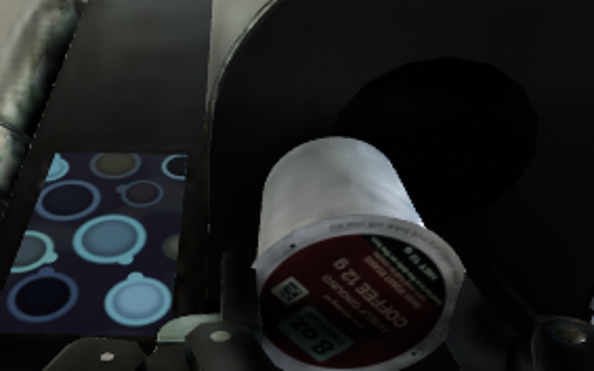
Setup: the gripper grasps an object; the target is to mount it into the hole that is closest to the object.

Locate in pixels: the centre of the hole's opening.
(429, 148)
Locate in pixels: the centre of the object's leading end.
(328, 189)
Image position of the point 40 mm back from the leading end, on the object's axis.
(348, 290)
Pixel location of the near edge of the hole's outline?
(412, 60)
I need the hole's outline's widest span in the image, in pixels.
215 px
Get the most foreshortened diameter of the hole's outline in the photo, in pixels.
163 px
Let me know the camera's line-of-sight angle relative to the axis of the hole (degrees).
38.3°
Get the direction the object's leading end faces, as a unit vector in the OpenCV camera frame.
[0.02, -0.55, 0.84]
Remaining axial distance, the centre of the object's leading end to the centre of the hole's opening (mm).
4.4 mm
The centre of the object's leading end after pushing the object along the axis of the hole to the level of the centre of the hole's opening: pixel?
(327, 179)
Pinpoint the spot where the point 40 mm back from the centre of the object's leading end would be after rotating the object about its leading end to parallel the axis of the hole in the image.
(346, 298)
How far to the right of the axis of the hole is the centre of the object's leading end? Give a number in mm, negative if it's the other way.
-28.7
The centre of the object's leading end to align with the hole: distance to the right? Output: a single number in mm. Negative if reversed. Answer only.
+28.7
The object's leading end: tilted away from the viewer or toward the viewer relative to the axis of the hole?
away
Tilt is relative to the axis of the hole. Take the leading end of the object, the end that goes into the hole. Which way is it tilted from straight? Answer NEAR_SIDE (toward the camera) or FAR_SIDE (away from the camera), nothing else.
FAR_SIDE
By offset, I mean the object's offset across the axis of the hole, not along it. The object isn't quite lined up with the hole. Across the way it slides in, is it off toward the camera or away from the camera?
away
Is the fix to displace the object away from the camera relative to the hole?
No
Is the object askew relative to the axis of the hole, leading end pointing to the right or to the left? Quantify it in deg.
left, 1.5°
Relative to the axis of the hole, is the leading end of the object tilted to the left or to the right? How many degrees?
left, 1.5°
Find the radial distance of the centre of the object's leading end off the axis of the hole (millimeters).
28.8 mm
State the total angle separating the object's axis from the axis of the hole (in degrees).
3.8°
